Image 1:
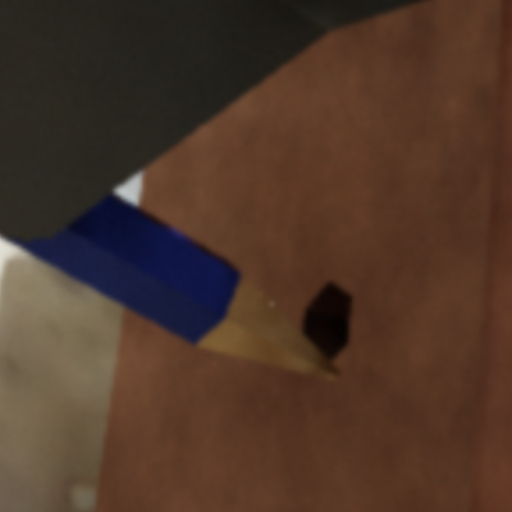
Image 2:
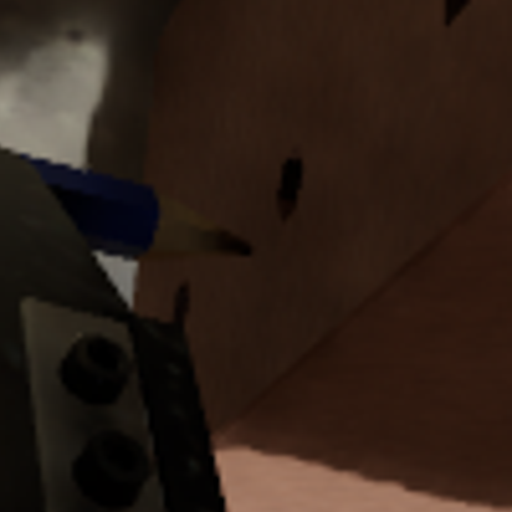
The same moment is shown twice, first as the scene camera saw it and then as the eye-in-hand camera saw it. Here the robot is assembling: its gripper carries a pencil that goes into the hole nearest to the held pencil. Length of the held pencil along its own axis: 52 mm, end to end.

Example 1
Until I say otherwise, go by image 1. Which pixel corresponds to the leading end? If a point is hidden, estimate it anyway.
[335, 374]

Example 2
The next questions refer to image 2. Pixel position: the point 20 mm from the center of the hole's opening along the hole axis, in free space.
[111, 150]

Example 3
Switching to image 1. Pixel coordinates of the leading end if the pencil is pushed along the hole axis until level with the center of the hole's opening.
[358, 379]

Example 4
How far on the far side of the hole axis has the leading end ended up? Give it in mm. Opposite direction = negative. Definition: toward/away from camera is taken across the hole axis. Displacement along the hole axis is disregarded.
-7

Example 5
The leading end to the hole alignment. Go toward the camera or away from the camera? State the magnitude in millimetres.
Away, 7 mm

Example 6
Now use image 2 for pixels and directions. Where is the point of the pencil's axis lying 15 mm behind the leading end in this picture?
[130, 220]

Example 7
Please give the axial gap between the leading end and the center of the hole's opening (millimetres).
2 mm

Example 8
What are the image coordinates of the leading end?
[250, 250]

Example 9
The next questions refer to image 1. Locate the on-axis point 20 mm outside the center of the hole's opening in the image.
[133, 280]

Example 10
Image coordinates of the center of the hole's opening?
[325, 326]

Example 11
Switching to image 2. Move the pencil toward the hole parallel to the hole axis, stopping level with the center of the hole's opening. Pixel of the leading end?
[271, 254]

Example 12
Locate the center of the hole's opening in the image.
[290, 183]

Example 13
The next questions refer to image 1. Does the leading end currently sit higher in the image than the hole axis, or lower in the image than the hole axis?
Lower

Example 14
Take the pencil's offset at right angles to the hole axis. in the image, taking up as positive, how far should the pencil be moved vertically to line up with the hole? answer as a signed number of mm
+4 mm

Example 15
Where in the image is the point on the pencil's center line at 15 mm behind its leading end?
[197, 294]

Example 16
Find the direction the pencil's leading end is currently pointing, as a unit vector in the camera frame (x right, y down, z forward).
[0.83, 0.46, 0.33]

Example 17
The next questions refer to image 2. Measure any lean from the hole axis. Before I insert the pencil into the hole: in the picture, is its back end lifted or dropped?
Lifted

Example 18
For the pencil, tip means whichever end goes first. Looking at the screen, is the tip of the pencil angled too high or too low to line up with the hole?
Too low
